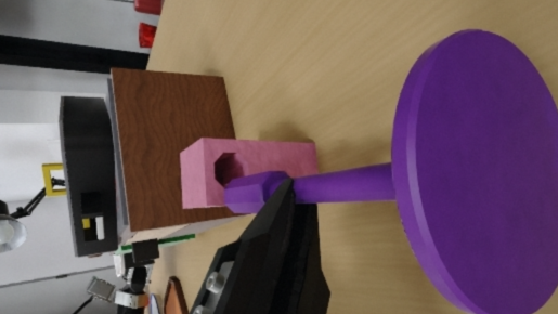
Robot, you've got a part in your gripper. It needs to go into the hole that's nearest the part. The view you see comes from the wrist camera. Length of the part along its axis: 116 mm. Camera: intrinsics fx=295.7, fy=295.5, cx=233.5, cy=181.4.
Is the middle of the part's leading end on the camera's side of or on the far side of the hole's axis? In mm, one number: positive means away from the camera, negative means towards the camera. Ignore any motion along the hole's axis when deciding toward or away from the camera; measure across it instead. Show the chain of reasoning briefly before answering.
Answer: Leading end at (238, 195), hole at (231, 170)
Gap along the axis ≈ 10.2 mm
Pushed straight in, it lands at (230, 197)
Its miss has a component of 7.1 px towards the camera
Scale that way ≈ 1.57 px/mm
Offset = 7.1 / 1.57 = 4.5 mm
Answer: -4.5

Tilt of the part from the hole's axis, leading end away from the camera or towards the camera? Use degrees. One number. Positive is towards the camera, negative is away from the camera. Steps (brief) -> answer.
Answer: If it were straight, the part would be seen about 27° from end-on
It's seen about 25° from end-on
Its tail end leans 27 - 25 = 2° towards the camera, so its leading end points away from the camera
Answer: -2

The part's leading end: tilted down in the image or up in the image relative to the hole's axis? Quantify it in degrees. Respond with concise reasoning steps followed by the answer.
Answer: Leading end at (238, 195)
50 mm back along its center line: (294, 190)
If it were straight, that would be at (297, 187)
The difference has a component of 2.2 px down in the image
At about 2.6 px/mm, that's 2.2 / 2.6 = 0.8 mm
Its tail end leans asin(0.8 / 50) = 1° that way, so its leading end points up in the image
Answer: 1° up

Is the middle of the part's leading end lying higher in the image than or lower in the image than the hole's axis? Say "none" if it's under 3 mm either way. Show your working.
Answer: Leading end at (238, 195), hole at (231, 170)
Gap along the axis ≈ 10.2 mm
Pushed straight in, it lands at (230, 197)
Its miss has a component of 25.1 px down in the image
Scale that way ≈ 1.75 px/mm
Offset = 25.1 / 1.75 = 14.3 mm
Answer: Lower

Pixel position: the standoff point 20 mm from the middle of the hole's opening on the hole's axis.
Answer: (248, 165)

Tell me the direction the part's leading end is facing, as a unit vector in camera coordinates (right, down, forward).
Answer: [-0.41, 0.08, 0.91]

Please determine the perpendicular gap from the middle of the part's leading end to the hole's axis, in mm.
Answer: 15.1
